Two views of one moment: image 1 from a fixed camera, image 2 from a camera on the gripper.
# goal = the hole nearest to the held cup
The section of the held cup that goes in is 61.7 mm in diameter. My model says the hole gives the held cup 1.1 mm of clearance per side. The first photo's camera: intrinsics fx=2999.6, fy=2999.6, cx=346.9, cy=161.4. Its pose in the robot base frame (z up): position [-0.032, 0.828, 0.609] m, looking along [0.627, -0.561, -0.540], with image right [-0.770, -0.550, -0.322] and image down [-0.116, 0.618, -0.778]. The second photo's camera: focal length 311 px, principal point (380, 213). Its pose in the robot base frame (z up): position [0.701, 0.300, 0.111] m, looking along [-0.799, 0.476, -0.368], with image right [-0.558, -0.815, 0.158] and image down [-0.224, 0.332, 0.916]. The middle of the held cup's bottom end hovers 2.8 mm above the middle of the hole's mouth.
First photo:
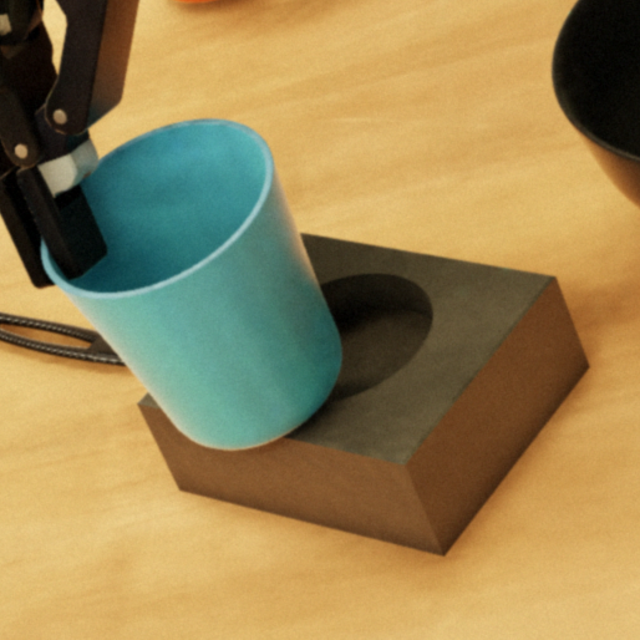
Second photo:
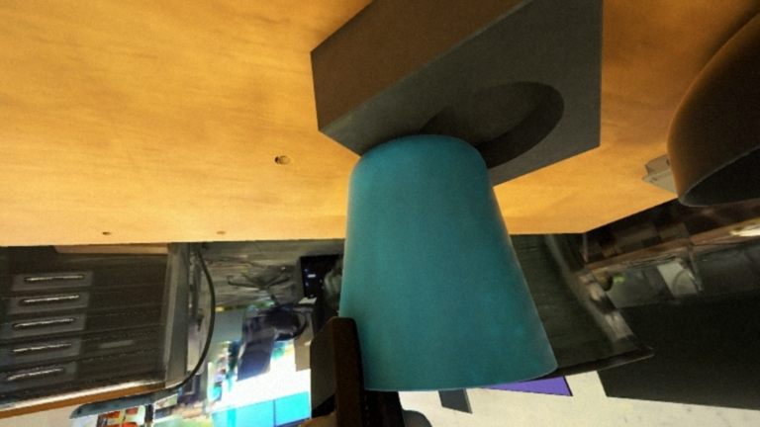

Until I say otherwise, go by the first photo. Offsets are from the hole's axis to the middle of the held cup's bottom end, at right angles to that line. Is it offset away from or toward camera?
Toward

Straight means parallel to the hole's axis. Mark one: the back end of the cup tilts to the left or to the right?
left

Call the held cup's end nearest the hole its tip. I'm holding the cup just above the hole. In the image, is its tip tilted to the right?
Yes

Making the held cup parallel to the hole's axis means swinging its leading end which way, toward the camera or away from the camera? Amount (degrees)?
3.2 deg toward
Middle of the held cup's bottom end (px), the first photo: (263, 389)
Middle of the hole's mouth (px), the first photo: (339, 337)
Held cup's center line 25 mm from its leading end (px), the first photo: (232, 336)
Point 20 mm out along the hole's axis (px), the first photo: (319, 291)
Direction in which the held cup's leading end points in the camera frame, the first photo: [0.38, 0.72, 0.59]
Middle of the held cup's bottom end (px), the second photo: (413, 165)
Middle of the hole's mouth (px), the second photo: (483, 138)
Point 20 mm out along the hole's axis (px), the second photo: (496, 179)
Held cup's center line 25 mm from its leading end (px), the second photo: (420, 217)
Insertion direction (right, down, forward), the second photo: [-0.16, -0.92, 0.37]
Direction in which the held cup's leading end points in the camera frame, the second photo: [-0.08, -0.94, 0.33]
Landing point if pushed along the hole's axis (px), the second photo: (412, 160)
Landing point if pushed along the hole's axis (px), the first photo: (266, 395)
